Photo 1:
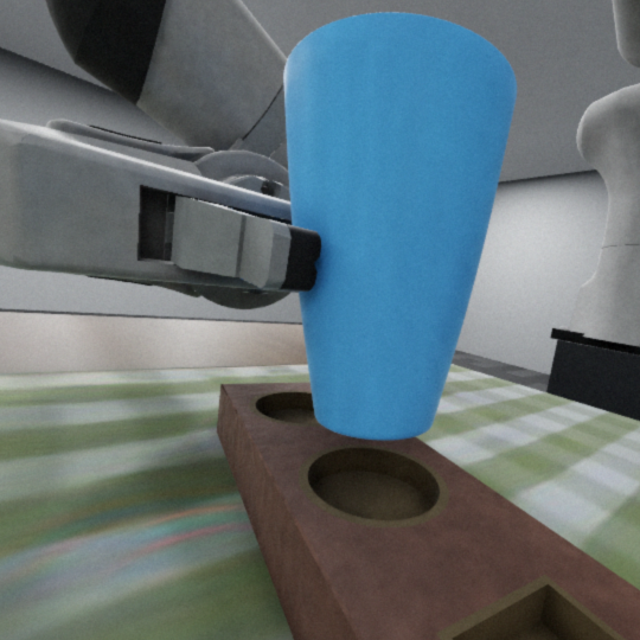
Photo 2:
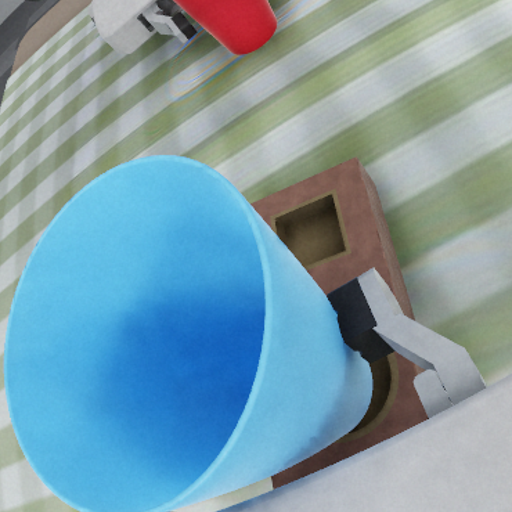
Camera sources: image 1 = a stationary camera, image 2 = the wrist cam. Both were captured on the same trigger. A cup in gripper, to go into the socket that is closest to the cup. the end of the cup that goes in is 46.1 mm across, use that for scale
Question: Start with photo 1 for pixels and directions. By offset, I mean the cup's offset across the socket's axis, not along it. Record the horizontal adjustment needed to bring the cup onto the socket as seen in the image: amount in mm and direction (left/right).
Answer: 3.2 mm right
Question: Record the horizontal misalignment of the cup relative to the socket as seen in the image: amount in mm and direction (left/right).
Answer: 3.2 mm left
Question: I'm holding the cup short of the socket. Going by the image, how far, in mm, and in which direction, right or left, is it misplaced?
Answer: 3.2 mm, left
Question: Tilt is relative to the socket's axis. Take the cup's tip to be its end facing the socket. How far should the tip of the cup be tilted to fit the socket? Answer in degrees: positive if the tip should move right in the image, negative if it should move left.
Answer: -3.8°
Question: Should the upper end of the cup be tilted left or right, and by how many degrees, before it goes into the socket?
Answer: Right, 3.8 degrees
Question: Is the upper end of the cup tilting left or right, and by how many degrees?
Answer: Left, 3.8 degrees
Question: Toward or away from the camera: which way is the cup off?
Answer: Away from the camera
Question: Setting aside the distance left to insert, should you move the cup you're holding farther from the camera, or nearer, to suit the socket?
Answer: Nearer
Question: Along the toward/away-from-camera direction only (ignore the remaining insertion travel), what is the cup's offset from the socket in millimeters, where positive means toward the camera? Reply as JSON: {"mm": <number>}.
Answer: {"mm": -5.0}
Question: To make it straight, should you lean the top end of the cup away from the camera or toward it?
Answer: toward
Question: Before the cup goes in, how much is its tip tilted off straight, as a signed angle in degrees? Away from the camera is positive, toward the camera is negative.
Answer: -2.6°
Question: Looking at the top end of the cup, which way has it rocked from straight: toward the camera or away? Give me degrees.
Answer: Away from the camera, 2.6°
